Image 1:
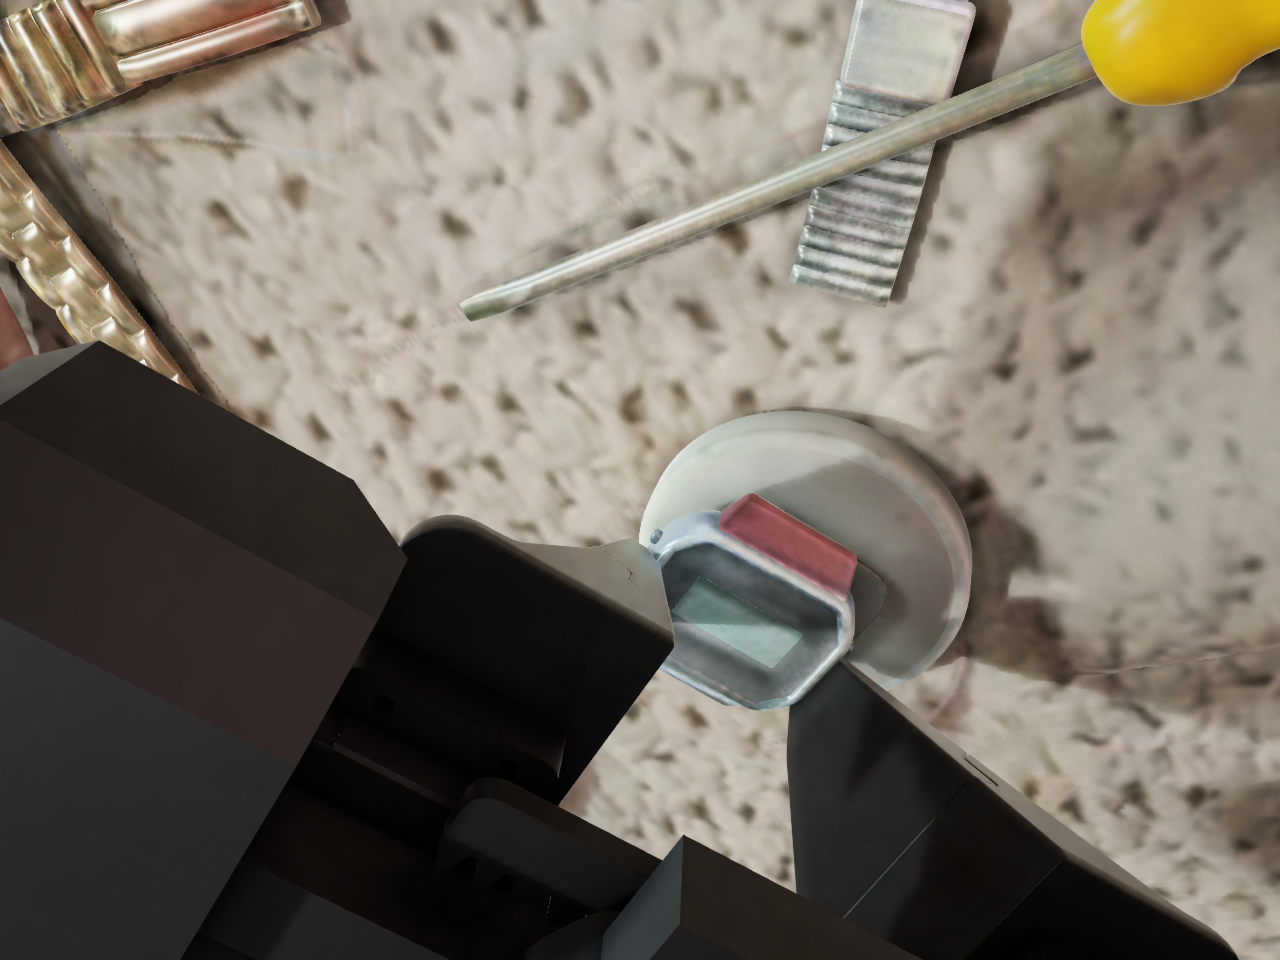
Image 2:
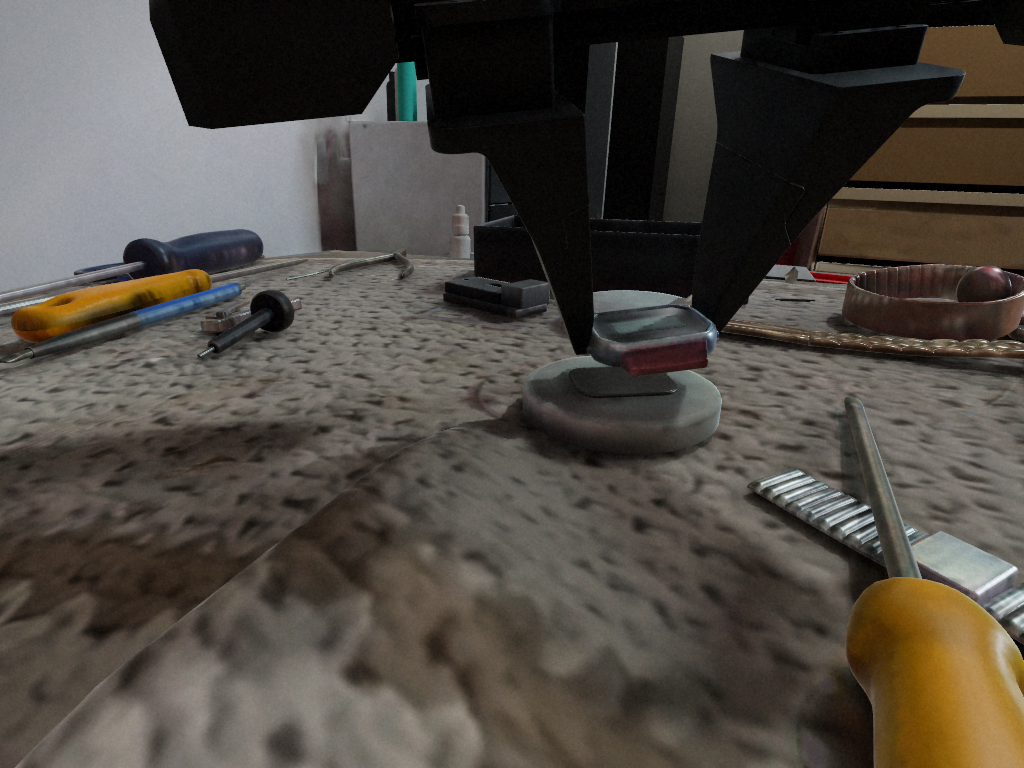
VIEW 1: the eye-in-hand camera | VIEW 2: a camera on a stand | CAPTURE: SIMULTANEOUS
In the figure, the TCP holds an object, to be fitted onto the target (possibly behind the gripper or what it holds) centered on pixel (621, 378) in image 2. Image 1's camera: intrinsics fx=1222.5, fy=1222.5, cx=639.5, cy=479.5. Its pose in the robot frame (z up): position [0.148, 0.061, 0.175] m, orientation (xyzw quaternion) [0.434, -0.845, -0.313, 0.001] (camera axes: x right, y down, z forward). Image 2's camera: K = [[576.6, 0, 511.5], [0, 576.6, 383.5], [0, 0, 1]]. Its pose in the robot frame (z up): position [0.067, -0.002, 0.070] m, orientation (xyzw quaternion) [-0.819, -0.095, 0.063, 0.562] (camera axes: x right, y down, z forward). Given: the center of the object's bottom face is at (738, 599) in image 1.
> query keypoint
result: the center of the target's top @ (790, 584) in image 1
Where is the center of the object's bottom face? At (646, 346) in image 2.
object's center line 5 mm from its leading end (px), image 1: (735, 618)
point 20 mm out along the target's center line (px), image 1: (768, 661)
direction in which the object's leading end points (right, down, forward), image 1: [0.15, -0.53, 0.83]
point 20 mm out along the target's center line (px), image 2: (626, 311)
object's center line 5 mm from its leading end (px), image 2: (647, 330)
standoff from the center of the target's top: 9 mm
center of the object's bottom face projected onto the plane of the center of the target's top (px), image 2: (644, 375)
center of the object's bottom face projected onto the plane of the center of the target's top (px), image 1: (748, 566)
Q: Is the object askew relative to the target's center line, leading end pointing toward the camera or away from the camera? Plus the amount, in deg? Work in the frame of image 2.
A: 6° away
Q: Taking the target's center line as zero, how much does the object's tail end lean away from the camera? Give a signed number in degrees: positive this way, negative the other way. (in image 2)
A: -6
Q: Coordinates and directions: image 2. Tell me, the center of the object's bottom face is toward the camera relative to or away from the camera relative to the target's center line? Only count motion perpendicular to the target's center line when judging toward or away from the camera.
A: away
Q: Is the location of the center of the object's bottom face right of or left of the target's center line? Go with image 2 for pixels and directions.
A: right
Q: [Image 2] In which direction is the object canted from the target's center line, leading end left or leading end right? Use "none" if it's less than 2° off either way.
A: right
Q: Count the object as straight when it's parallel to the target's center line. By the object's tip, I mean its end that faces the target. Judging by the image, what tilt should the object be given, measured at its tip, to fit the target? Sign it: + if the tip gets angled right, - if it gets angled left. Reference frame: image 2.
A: -4°
